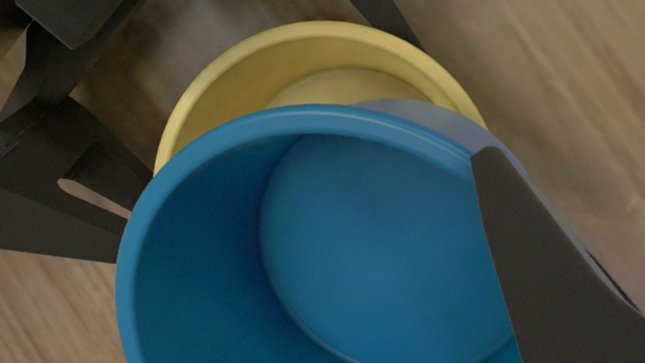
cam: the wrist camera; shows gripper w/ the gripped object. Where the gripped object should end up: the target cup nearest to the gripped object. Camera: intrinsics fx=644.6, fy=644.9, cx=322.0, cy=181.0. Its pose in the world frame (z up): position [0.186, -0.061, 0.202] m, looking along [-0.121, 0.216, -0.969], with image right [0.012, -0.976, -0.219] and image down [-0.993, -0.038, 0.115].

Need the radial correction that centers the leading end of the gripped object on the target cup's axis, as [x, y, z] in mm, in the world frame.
[5.7, 21.1, 0.0]
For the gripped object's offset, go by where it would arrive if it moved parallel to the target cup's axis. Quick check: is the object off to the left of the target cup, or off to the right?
It's off to the right.
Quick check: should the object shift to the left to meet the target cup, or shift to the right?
It should shift to the left.
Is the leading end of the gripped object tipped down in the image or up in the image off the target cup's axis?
Up
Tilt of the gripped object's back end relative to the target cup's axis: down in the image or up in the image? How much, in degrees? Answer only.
11.3° down
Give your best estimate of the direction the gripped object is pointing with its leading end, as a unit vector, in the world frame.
[0.20, -0.10, -0.97]
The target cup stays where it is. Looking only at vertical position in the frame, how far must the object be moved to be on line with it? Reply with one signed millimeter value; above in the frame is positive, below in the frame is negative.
+6.0 mm
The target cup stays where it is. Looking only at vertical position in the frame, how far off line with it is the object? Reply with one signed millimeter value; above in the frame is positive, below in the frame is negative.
-6.0 mm
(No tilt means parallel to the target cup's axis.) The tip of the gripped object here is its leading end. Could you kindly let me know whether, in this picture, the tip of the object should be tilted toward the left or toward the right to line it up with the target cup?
The tip should be tilted toward the left.
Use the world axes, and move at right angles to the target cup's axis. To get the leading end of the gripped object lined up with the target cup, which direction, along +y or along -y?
+y
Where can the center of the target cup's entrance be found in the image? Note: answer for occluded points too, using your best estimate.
(316, 205)
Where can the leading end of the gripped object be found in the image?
(395, 241)
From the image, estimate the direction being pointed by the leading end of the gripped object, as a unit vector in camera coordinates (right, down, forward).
[0.32, -0.30, 0.90]
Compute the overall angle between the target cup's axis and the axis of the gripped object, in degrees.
12.9
